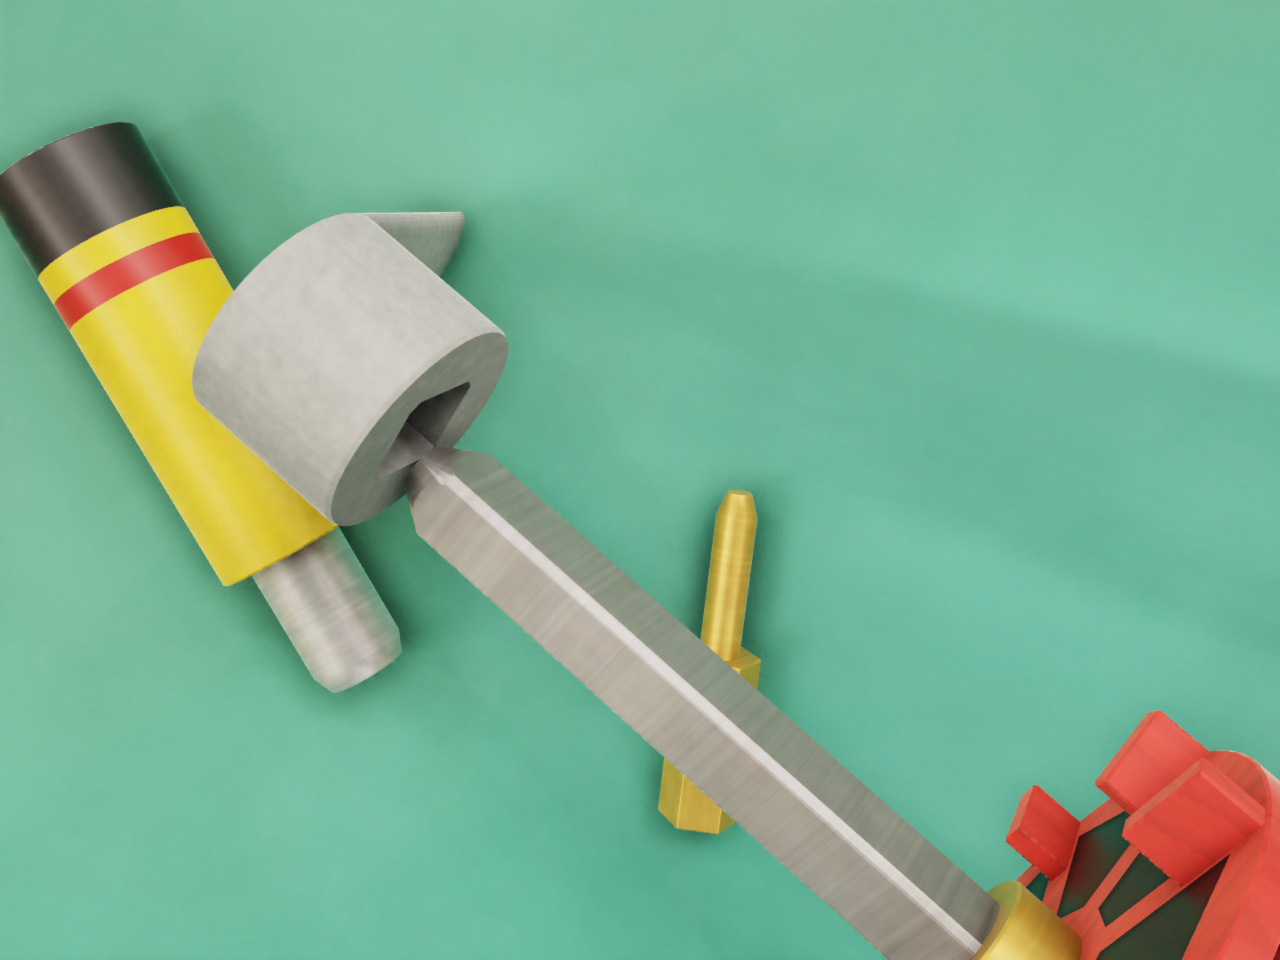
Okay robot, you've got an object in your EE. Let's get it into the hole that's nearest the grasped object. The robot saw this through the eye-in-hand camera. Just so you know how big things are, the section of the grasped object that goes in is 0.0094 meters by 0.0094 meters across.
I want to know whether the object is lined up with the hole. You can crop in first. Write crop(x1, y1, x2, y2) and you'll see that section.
crop(280, 280, 670, 670)
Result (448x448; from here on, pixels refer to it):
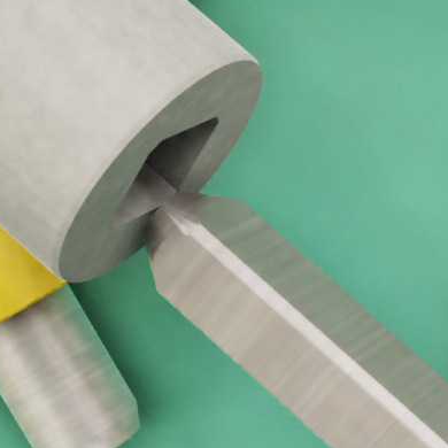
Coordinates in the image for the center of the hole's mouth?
[164, 173]
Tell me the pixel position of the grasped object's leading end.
[164, 214]
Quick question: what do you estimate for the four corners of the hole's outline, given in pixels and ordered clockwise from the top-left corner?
[155, 143], [224, 113], [172, 199], [102, 235]
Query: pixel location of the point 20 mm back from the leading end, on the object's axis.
[316, 349]
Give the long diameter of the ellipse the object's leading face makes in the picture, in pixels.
81 px
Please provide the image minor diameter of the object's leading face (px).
22 px
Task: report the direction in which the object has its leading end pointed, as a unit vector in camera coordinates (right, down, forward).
[-0.75, -0.65, 0.15]
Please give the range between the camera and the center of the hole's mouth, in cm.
14.3 cm
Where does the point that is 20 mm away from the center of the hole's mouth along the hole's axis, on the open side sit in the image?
[324, 313]
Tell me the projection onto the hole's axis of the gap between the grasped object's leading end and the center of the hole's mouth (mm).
0.5 mm
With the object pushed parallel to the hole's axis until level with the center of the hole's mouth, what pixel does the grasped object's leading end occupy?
[161, 211]
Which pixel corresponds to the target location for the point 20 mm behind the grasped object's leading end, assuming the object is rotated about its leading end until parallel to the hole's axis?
[317, 348]
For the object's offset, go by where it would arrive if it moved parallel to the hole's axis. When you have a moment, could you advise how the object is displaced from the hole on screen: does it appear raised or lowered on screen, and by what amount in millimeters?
Lowered, 2.9 mm
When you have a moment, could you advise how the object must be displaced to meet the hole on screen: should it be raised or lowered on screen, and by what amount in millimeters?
Raised, 2.9 mm
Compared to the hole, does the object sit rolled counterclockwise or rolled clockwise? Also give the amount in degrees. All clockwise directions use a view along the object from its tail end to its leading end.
Counterclockwise, 1°
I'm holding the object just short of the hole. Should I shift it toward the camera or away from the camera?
I should shift it toward the camera.
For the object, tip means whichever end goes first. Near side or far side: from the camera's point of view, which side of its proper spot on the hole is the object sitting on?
Far side
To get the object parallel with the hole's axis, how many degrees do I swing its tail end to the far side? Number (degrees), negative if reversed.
0
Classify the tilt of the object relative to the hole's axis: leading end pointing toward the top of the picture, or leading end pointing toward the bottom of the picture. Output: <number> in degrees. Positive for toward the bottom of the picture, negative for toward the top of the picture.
0
